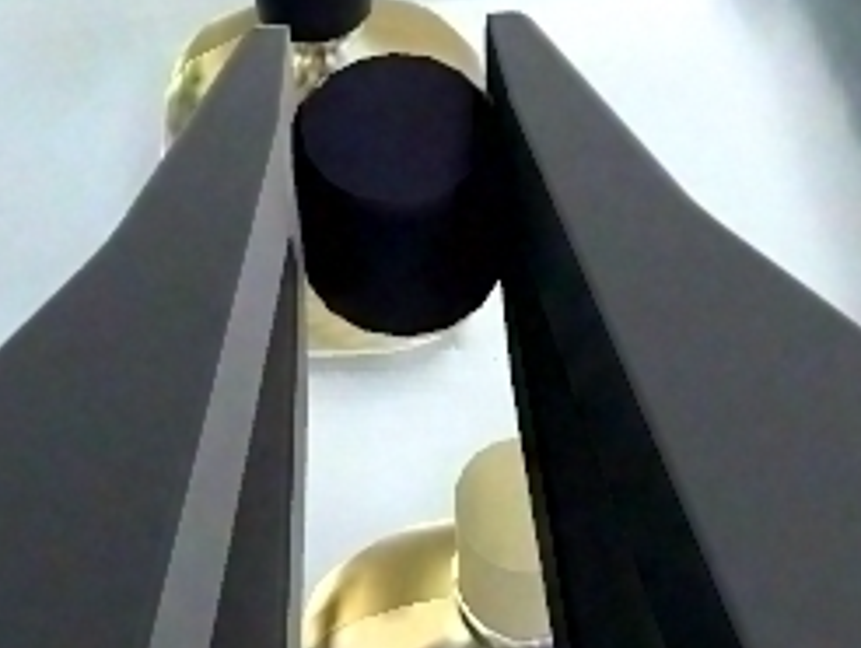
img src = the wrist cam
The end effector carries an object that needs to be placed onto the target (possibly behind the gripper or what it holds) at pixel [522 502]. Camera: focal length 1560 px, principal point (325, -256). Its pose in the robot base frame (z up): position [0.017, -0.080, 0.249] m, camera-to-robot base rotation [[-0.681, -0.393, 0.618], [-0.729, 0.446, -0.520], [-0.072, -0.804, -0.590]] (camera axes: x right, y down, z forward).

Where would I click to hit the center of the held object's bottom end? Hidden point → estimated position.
(403, 250)
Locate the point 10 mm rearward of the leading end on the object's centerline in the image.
(398, 161)
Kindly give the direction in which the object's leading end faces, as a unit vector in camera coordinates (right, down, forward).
[0.07, 0.81, 0.58]
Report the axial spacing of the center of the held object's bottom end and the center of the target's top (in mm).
31.6 mm
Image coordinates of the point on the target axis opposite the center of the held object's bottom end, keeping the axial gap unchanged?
(524, 277)
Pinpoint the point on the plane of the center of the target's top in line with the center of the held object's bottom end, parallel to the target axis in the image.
(418, 475)
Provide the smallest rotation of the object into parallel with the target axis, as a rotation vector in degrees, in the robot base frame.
[-1, 0, 0]
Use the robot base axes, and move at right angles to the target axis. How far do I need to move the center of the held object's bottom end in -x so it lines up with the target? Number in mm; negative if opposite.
7.9
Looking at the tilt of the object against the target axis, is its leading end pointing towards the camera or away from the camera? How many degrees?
towards, 1°
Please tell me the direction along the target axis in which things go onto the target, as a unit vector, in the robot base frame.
[0.00, 0.00, -1.00]
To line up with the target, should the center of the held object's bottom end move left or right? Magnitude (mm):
right, 8.8 mm
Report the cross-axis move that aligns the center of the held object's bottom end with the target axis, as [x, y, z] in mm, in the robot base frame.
[-7.9, -4.5, 0.0]
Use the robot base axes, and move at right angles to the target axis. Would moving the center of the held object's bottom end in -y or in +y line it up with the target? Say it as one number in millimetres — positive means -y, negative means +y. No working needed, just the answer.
4.5
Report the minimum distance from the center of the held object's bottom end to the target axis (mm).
9.1 mm
